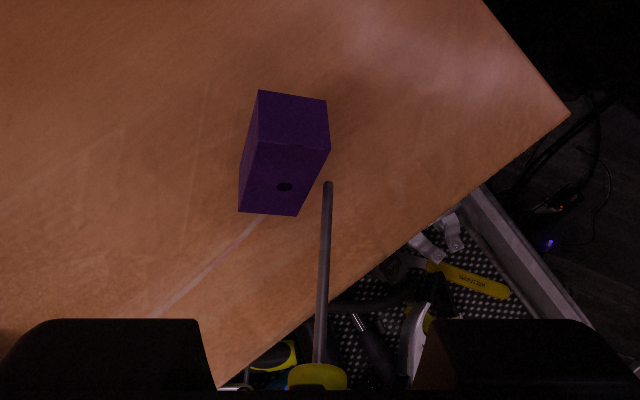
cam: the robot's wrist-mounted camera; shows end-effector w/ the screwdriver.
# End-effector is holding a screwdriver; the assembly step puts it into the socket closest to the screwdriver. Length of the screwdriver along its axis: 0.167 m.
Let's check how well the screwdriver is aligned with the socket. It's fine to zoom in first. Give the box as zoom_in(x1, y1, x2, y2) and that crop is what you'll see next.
zoom_in(250, 150, 400, 300)
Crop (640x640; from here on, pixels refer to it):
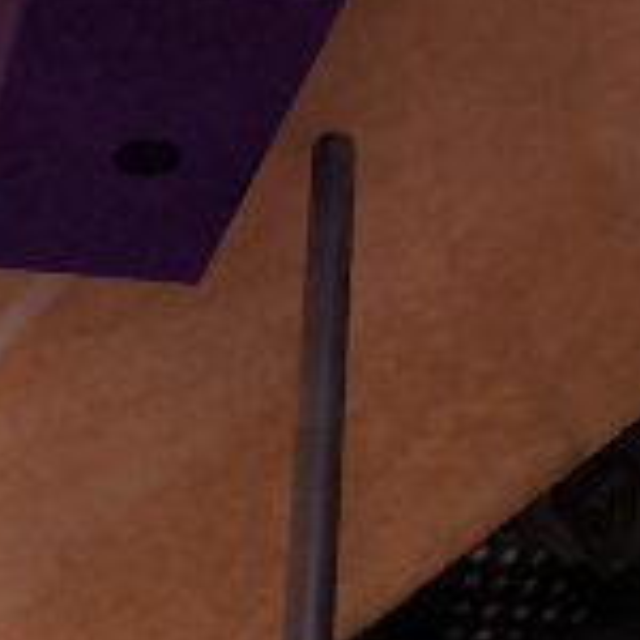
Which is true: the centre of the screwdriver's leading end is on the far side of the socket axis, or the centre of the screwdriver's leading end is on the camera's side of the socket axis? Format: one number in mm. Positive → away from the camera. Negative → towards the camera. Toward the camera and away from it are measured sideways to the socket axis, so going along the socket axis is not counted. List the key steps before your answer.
Leading end at (335, 140), socket at (148, 157)
Gap along the axis ≈ 1.6 mm
Pushed straight in, it lands at (333, 127)
Its miss has a component of 17.4 px towards the camera
Scale that way ≈ 5.18 px/mm
Offset = 17.4 / 5.18 = 3.4 mm
Answer: -3.4
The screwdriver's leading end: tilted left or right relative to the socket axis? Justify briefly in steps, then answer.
Leading end at (335, 140)
30 mm back along its center line: (323, 397)
If it were straight, that would be at (361, 398)
The difference has a component of 38.0 px left
At about 10.33 px/mm, that's 38.0 / 10.33 = 3.7 mm
Its tail end leans asin(3.7 / 30) = 7° that way, so its leading end points right
Answer: Right
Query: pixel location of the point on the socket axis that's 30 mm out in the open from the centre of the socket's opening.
(157, 413)
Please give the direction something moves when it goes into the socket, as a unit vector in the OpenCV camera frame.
[-0.07, -0.85, 0.52]
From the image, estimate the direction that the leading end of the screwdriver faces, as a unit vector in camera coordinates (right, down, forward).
[0.05, -0.85, 0.53]
